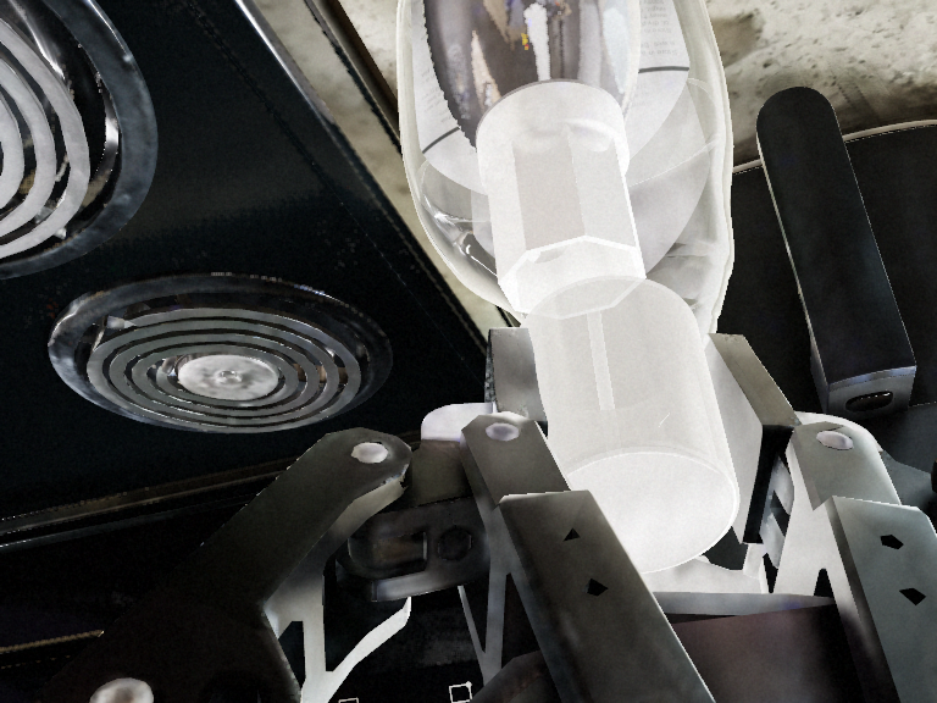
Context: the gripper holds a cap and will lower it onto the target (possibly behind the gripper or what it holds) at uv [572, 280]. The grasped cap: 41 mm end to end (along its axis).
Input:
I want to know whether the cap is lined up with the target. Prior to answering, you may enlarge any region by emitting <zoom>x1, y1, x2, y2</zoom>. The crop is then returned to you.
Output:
<zoom>390, 110, 900, 620</zoom>
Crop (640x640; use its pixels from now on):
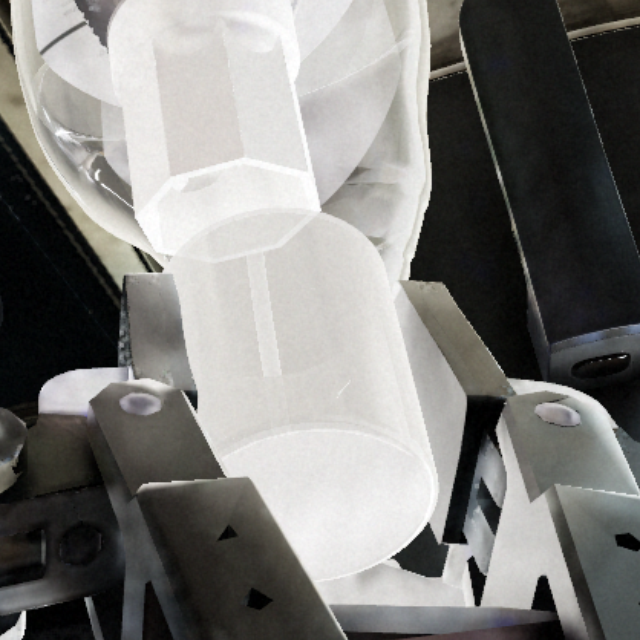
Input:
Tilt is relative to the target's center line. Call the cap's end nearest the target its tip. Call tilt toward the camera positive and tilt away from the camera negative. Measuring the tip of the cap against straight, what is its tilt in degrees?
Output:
-20°
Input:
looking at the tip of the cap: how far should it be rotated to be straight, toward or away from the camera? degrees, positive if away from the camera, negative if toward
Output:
-20°
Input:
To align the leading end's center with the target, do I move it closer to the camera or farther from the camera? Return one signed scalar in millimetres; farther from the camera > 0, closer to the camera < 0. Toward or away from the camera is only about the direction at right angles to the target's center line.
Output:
-2.2
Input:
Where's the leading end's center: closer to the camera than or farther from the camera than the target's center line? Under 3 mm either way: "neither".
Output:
neither
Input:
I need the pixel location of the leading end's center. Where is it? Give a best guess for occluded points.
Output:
(270, 300)
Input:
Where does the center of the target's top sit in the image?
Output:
(228, 213)
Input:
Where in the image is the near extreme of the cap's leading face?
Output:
(256, 209)
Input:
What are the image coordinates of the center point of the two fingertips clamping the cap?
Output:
(273, 337)
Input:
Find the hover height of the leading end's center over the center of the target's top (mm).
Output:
15.6 mm
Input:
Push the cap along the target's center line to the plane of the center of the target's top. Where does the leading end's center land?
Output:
(255, 216)
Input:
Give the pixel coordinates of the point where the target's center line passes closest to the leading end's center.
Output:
(242, 298)
